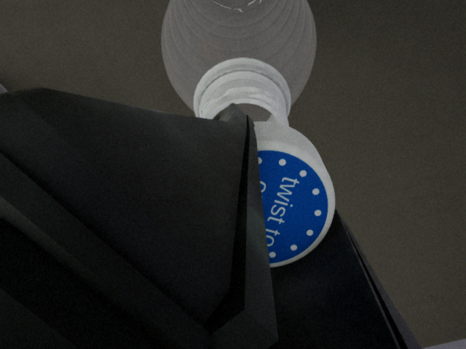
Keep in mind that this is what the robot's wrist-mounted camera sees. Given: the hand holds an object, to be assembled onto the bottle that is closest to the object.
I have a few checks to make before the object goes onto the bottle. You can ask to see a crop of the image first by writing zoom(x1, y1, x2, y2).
zoom(120, 10, 410, 300)
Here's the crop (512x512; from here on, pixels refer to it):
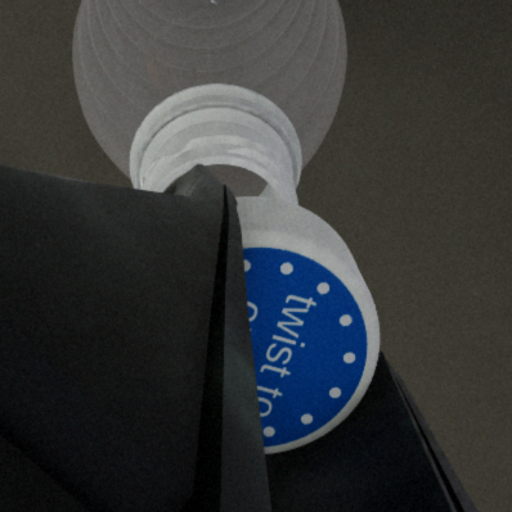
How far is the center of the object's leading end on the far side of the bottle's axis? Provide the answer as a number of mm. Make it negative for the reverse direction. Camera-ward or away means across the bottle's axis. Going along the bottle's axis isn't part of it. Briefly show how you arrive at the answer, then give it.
Leading end at (250, 304), bottle at (218, 223)
Gap along the axis ≈ 28.7 mm
Pushed straight on, it lands at (237, 199)
Its miss has a component of 22.1 px closer to the camera
Scale that way ≈ 5.15 px/mm
Offset = 22.1 / 5.15 = 4.3 mm
Final answer: -4.3
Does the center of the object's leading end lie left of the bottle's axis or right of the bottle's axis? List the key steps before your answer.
Leading end at (250, 304), bottle at (218, 223)
Gap along the axis ≈ 28.7 mm
Pushed straight on, it lands at (237, 199)
Its miss has a component of 20.8 px right
Scale that way ≈ 6.0 px/mm
Offset = 20.8 / 6.0 = 3.5 mm
Final answer: Right
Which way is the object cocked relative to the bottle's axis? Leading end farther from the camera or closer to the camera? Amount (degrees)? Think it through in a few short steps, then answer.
Leading end at (250, 304)
10 mm back along its center line: (254, 333)
If it were straight, that would be at (255, 351)
The difference has a component of 16.5 px closer to the camera
At about 6.06 px/mm, that's 16.5 / 6.06 = 2.7 mm
Its tail end leans asin(2.7 / 10) = 16° that way, so its leading end points farther from the camera
Final answer: 16 deg farther
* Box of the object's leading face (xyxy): [138, 195, 361, 402]
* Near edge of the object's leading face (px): (239, 196)
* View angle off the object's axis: 22 deg
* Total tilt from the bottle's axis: 16 deg
